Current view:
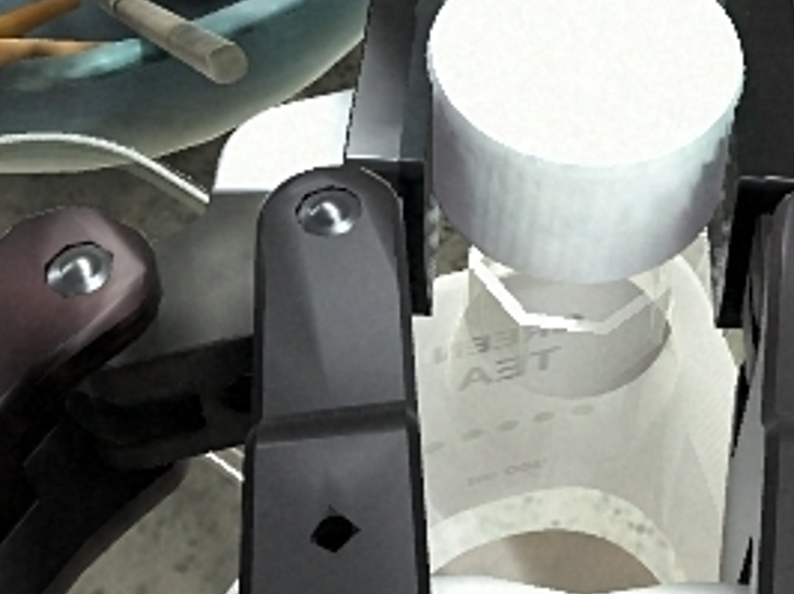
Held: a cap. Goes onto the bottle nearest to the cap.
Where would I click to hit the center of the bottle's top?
[574, 239]

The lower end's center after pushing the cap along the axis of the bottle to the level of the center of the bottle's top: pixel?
[566, 276]

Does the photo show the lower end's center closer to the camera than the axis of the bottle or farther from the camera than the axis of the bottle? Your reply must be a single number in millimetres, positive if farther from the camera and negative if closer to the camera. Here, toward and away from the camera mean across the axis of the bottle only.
-5.0

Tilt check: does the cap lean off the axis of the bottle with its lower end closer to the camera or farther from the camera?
closer

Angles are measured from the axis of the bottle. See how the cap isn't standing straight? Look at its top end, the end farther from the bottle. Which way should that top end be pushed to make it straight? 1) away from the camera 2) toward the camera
2

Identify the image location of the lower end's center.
[575, 161]

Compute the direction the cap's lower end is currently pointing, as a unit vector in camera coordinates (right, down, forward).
[-0.06, 0.72, 0.69]

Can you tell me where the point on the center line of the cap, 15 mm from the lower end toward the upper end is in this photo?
[585, 58]

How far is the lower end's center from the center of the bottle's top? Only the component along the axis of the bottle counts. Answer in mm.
22.6 mm

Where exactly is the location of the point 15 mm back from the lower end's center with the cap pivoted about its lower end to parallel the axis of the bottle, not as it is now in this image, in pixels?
[583, 68]

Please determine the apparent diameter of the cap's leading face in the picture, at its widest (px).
297 px

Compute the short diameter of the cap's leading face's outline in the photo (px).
227 px
